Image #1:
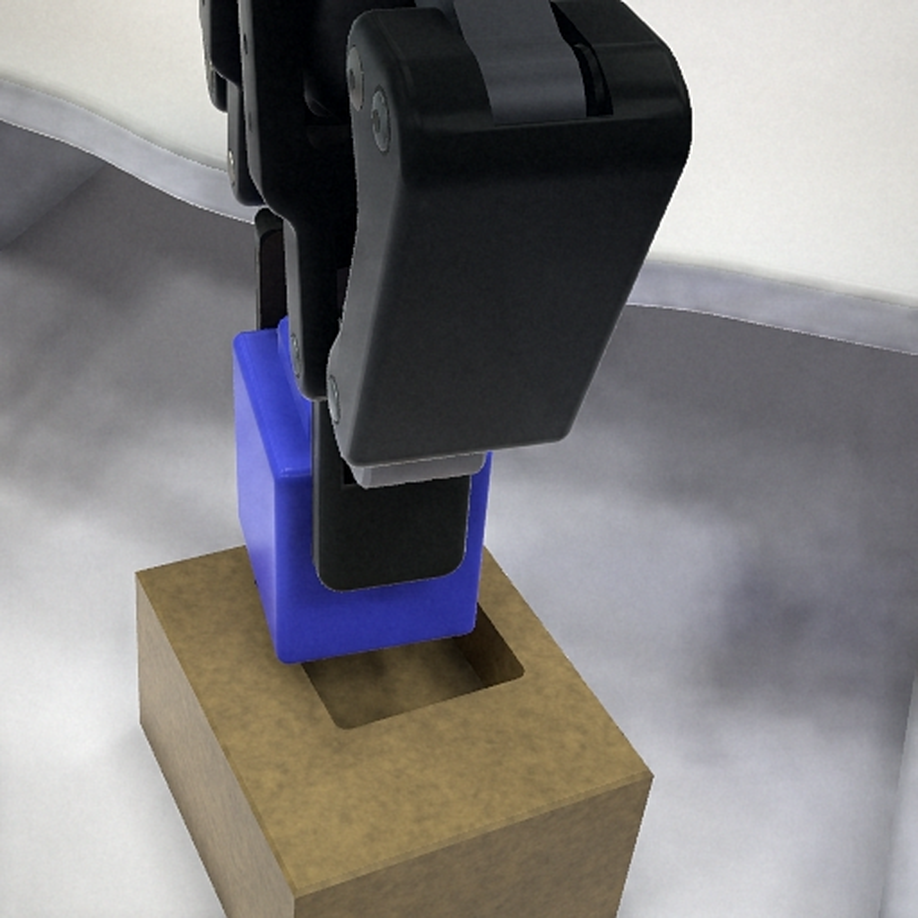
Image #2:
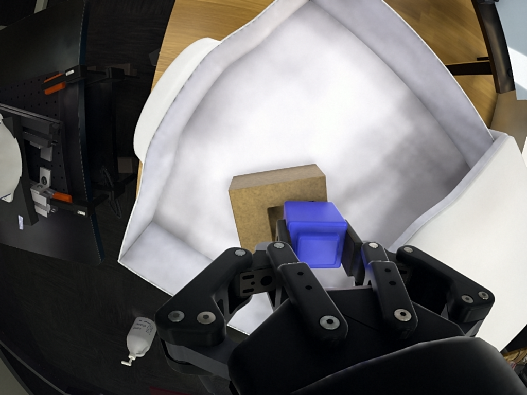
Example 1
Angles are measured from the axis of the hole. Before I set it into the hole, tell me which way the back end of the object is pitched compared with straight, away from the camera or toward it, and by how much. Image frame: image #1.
Toward the camera by 2°
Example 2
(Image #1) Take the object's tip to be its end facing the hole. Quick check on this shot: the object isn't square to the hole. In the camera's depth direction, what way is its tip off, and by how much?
Away from the camera, 2°
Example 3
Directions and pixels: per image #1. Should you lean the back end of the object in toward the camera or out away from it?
away
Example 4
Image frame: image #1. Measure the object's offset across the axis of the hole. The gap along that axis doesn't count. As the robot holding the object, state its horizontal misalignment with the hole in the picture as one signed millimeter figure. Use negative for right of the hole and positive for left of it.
+6.3 mm
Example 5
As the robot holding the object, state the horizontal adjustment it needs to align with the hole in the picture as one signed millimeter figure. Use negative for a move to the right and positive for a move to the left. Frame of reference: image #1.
-6.3 mm
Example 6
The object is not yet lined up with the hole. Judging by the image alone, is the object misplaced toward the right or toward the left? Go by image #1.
Toward the left
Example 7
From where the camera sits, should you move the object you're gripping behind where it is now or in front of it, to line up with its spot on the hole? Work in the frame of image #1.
In front
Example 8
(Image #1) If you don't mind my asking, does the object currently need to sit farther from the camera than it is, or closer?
closer
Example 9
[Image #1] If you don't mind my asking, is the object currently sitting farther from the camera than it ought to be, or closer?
farther
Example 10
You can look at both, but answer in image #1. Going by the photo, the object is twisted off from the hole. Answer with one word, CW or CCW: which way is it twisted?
CW
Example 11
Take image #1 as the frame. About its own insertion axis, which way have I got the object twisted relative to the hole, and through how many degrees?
Clockwise, through 10 degrees.
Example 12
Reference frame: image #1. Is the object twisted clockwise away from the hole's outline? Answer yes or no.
Yes
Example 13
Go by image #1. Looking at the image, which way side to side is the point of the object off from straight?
Right
